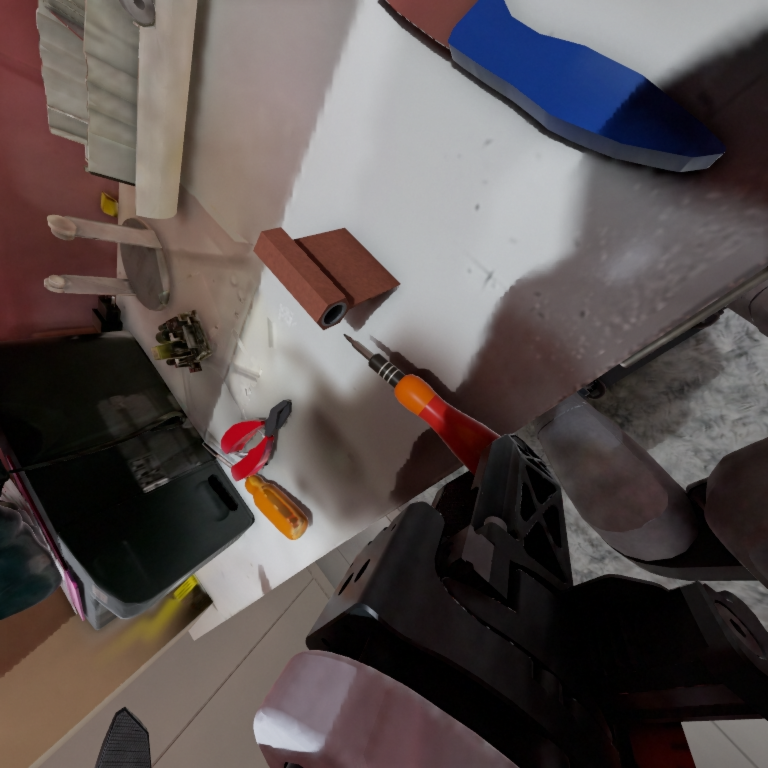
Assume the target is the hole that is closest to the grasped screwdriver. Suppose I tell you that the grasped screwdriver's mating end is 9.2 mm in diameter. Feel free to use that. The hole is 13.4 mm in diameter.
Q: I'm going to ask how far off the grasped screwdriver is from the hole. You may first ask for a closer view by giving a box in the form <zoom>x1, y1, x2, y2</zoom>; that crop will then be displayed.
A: <zoom>290, 290, 390, 390</zoom>
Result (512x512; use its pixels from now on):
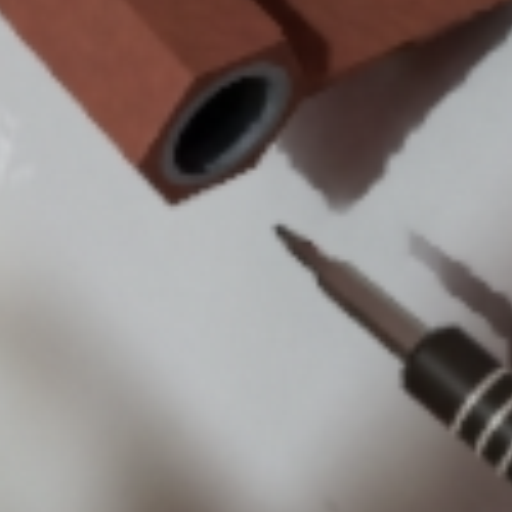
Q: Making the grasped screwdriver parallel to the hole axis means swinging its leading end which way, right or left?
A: Right
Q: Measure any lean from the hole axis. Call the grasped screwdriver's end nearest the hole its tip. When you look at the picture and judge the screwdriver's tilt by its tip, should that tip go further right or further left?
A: The tip should go further right.
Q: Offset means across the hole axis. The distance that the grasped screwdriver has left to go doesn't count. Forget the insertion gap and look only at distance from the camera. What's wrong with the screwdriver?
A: Too far from the camera.
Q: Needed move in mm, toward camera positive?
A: 10.1 mm
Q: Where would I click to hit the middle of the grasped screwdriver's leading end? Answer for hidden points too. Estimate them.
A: [275, 226]
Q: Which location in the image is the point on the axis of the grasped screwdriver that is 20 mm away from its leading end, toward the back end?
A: [410, 340]
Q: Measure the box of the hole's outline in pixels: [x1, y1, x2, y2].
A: [173, 75, 278, 175]
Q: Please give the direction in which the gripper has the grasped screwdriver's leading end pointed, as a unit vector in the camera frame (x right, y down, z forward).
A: [-0.74, -0.64, 0.21]
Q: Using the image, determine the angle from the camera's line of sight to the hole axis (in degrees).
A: 62°
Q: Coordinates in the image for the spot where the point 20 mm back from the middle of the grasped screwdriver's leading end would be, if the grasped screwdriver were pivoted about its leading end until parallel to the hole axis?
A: [393, 359]
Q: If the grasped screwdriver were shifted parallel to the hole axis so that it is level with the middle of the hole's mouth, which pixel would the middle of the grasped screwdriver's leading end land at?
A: [234, 180]
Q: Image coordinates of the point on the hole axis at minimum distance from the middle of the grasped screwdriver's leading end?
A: [271, 175]
